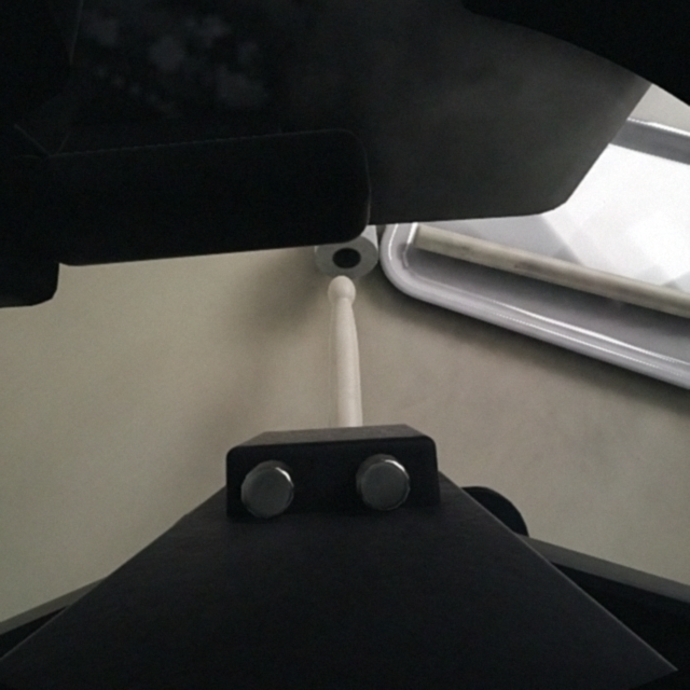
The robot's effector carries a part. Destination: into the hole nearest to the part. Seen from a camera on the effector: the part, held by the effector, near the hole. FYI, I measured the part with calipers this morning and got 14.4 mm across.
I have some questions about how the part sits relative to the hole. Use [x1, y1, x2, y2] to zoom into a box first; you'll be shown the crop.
[270, 220, 410, 360]
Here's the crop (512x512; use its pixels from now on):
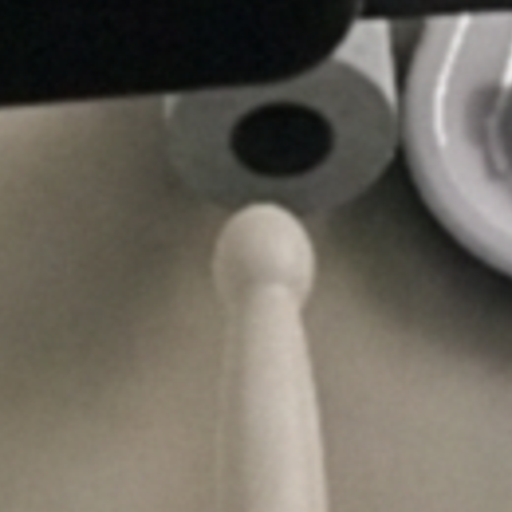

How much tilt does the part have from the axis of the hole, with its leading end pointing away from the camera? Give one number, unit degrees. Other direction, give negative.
0

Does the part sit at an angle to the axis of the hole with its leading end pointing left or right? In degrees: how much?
0°

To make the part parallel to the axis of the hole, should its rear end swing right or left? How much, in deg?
0°

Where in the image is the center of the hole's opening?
[282, 141]

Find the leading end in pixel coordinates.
[261, 214]

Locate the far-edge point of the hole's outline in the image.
[283, 175]

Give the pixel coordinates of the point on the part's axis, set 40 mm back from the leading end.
[269, 445]

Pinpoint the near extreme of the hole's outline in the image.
[280, 104]

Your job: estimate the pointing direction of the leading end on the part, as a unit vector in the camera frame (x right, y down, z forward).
[-0.03, -0.86, 0.50]

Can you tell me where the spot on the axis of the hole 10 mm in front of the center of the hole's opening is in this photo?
[284, 189]

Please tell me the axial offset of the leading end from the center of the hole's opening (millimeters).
14 mm

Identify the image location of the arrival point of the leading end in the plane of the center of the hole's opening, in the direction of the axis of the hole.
[259, 143]
